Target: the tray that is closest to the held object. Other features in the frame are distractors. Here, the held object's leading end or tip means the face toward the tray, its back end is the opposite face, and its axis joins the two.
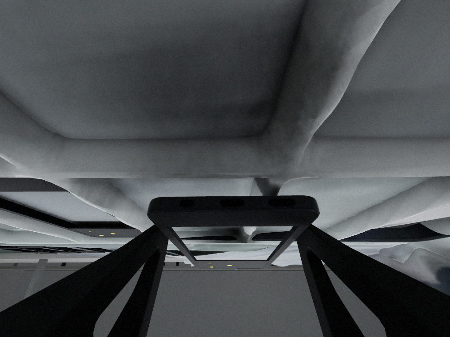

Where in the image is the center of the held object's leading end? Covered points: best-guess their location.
(231, 243)
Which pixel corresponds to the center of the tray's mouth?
(193, 226)
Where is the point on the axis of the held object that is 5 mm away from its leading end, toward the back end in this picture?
(231, 250)
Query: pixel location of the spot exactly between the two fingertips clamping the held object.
(231, 228)
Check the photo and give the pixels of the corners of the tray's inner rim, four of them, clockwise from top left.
(46, 178), (278, 176), (244, 242), (164, 242)
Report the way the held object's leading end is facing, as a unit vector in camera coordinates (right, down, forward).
[0.01, -0.83, 0.56]
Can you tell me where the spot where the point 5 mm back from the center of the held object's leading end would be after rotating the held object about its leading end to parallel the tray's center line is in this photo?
(231, 250)
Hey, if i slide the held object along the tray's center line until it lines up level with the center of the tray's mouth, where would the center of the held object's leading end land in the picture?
(231, 226)
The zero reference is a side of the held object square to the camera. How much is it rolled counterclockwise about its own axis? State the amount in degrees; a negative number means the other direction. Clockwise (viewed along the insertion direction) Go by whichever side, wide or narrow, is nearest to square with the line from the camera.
0
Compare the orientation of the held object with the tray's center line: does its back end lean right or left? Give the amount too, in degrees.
0°
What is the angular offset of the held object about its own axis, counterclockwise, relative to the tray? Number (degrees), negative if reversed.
1
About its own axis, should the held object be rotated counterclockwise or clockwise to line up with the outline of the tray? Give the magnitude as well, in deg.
Clockwise, 1°
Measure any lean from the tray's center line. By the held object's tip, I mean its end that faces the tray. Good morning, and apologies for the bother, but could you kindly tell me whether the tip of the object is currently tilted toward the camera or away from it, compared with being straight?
Away
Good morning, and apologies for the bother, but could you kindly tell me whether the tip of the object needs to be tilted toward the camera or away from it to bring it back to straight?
Toward
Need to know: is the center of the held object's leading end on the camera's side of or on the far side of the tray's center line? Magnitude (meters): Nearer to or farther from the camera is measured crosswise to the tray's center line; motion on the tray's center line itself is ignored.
Can't tell exactly from this view: somewhere between 0.005 m to the camera's side and 0.009 m to the far side. I'd look again from closer, or from another side.
